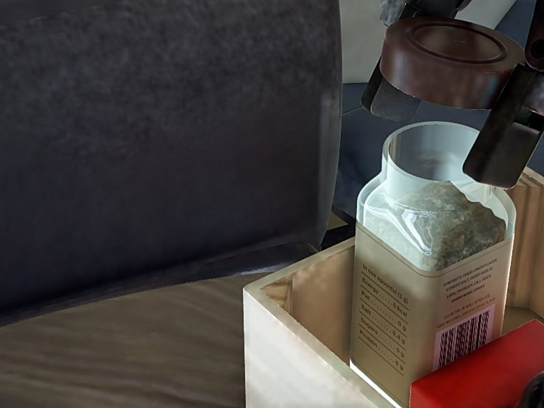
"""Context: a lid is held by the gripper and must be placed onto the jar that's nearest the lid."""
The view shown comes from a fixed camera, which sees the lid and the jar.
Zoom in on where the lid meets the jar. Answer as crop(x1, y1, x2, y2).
crop(274, 0, 544, 270)
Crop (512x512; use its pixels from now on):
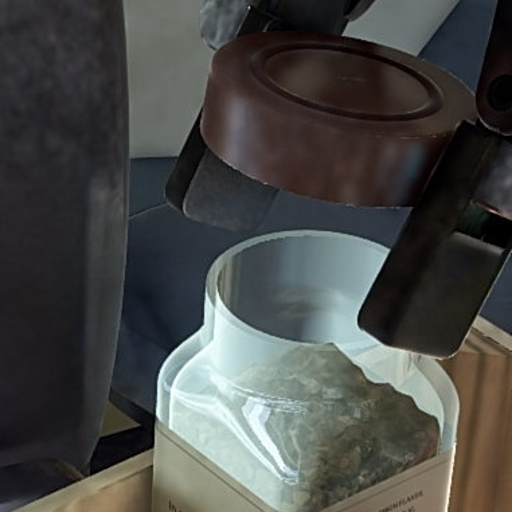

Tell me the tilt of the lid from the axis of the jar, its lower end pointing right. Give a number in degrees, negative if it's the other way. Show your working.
Lower end at (331, 150)
10 mm back along its center line: (344, 94)
If it were straight, that would be at (336, 96)
The difference has a component of 7.7 px right
At about 6.19 px/mm, that's 7.7 / 6.19 = 1.2 mm
Its upper end leans asin(1.2 / 10) = 7° that way, so its lower end points left
So: -7

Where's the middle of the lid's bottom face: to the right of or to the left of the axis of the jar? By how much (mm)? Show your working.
Lower end at (331, 150), jar at (316, 288)
Gap along the axis ≈ 30.8 mm
Pushed straight on, it lands at (317, 306)
Its miss has a component of 2.6 px right
Scale that way ≈ 5.83 px/mm
Offset = 2.6 / 5.83 = 0.4 mm
So: right, 0.4 mm

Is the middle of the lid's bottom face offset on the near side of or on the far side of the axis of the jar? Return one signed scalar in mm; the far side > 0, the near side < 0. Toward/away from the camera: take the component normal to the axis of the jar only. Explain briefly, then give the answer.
Lower end at (331, 150), jar at (316, 288)
Gap along the axis ≈ 30.8 mm
Pushed straight on, it lands at (317, 306)
Its miss has a component of 17.6 px to the near side
Scale that way ≈ 3.14 px/mm
Offset = 17.6 / 3.14 = 5.6 mm
So: -5.6

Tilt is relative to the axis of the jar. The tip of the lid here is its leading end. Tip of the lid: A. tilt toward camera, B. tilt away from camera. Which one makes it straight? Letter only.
B

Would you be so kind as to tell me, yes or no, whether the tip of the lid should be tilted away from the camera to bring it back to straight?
Yes

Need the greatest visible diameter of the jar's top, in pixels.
223 px

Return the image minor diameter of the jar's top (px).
119 px

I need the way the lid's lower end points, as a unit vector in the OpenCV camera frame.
[-0.14, 0.87, 0.48]

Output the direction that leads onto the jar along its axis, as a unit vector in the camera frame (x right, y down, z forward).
[0.00, 0.82, 0.58]
